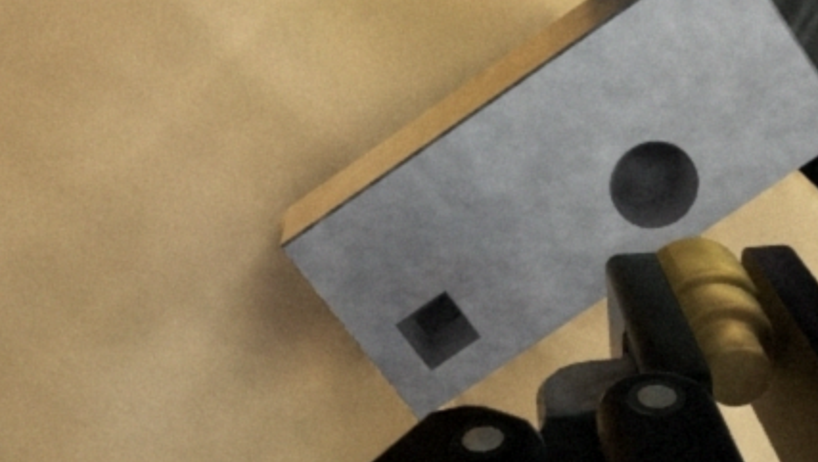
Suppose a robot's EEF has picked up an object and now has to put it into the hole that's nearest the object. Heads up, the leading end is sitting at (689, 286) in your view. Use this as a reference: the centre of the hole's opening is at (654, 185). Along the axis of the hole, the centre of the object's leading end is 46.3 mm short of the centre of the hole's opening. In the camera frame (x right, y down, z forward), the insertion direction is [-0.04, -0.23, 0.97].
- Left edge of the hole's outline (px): (608, 185)

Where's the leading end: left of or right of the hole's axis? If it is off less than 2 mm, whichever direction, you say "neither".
Left

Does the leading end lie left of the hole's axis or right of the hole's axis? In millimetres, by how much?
4.7 mm left
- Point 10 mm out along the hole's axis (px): (666, 203)
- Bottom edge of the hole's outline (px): (652, 228)

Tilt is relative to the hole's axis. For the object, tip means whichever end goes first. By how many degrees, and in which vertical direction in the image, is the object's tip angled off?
4° up

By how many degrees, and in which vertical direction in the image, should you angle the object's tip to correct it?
4° down
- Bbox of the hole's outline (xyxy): [609, 141, 698, 228]
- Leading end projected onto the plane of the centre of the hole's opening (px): (628, 185)

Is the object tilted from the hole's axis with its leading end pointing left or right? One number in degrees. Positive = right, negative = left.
0
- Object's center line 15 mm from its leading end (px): (718, 339)
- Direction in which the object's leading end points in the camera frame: [-0.04, -0.29, 0.96]
